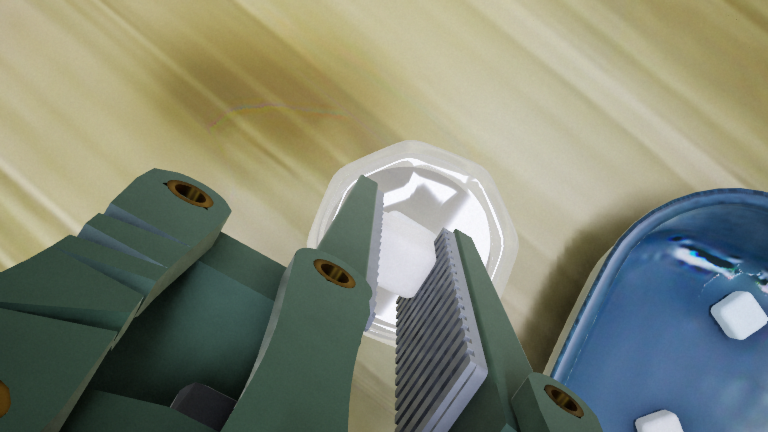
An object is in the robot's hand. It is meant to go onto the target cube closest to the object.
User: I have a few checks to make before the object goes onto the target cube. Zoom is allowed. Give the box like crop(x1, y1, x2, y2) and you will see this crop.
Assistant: crop(320, 160, 480, 320)
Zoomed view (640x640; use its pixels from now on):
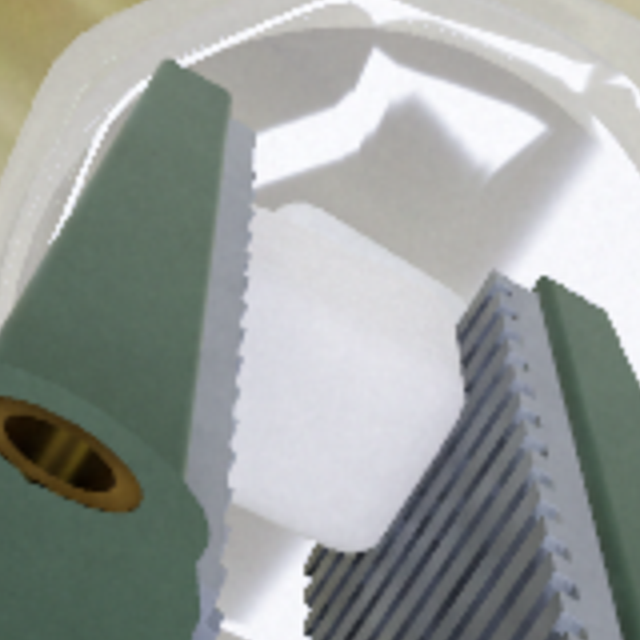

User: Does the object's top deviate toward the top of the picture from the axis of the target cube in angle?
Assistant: no

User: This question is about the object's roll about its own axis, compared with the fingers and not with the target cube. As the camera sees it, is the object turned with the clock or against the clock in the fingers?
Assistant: against

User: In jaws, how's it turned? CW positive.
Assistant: -3°

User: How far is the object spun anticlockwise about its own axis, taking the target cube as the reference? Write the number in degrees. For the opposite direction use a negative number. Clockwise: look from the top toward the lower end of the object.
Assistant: 5

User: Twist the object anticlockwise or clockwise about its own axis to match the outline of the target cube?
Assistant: clockwise

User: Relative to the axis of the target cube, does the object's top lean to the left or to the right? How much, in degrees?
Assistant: left, 1°

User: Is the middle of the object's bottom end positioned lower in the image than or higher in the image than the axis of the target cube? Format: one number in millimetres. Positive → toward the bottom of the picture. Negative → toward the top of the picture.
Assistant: -0.3
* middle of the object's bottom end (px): [300, 328]
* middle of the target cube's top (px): [325, 344]
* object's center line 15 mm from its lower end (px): [297, 418]
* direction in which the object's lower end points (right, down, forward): [0.03, -0.29, 0.96]

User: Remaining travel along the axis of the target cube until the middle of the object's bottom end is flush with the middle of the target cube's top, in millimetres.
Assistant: Can't tell exactly from nearly end-on: about 17 to 37 mm. A look from the side would settle it.
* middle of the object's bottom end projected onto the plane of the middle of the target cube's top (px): [297, 340]
